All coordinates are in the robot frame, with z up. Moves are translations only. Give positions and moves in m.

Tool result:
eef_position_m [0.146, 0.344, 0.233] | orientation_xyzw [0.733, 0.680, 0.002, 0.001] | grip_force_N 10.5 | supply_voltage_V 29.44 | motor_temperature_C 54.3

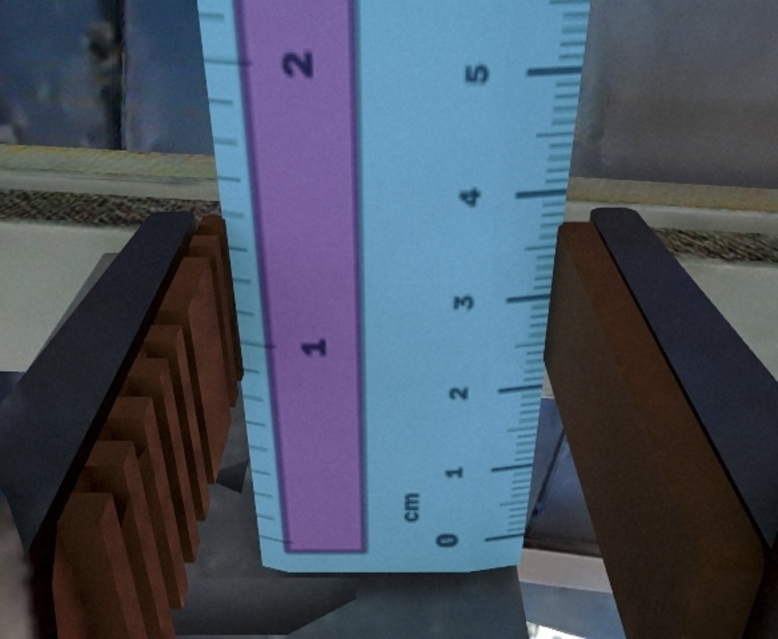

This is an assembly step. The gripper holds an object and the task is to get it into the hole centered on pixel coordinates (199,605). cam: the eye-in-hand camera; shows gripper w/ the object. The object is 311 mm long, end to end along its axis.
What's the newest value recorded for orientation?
[0.733, 0.680, 0.002, 0.001]
